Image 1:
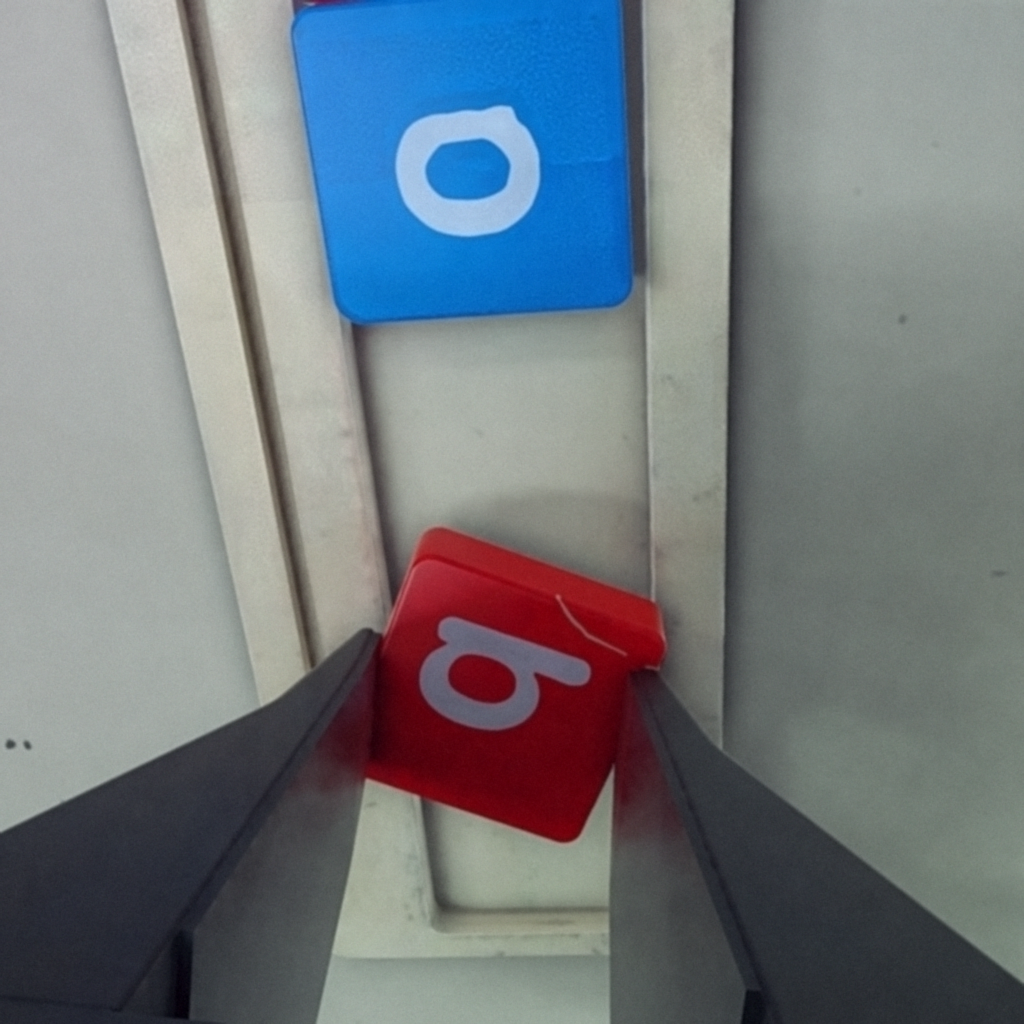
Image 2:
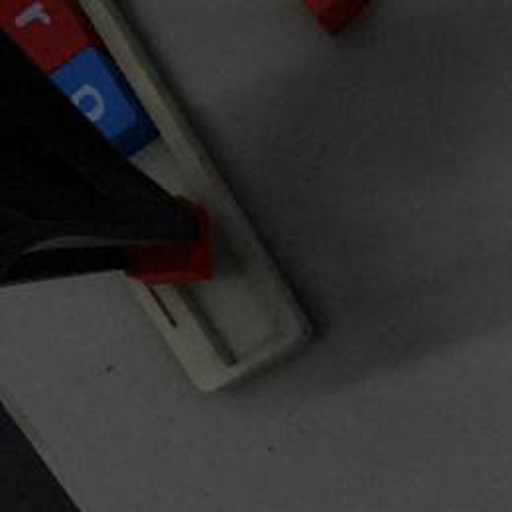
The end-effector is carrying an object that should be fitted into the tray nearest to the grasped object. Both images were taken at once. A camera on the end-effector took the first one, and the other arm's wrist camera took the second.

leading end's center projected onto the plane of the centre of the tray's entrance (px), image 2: (186, 250)
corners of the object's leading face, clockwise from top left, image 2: (143, 214), (207, 207), (213, 280), (149, 286)
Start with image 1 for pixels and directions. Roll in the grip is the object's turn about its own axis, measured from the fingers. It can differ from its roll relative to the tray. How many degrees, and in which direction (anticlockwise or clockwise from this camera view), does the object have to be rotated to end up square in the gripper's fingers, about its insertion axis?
15°, anticlockwise
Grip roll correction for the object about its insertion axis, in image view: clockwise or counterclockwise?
counterclockwise
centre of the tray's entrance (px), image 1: (521, 652)
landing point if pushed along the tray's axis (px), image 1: (505, 654)
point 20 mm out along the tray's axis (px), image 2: (136, 228)
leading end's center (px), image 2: (178, 247)
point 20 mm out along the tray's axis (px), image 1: (514, 756)
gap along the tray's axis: 3.3 mm
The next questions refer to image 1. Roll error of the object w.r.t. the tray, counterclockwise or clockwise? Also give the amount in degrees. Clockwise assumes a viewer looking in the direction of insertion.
clockwise, 24°
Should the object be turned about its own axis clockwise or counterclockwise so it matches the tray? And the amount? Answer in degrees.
counterclockwise, 24°
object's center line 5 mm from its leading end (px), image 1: (501, 689)
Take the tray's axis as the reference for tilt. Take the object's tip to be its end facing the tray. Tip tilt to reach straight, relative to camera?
8° toward the camera.
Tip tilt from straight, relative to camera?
8° away from the camera.
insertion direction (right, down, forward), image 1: [0.05, -0.49, 0.87]
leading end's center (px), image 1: (503, 669)
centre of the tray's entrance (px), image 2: (190, 247)
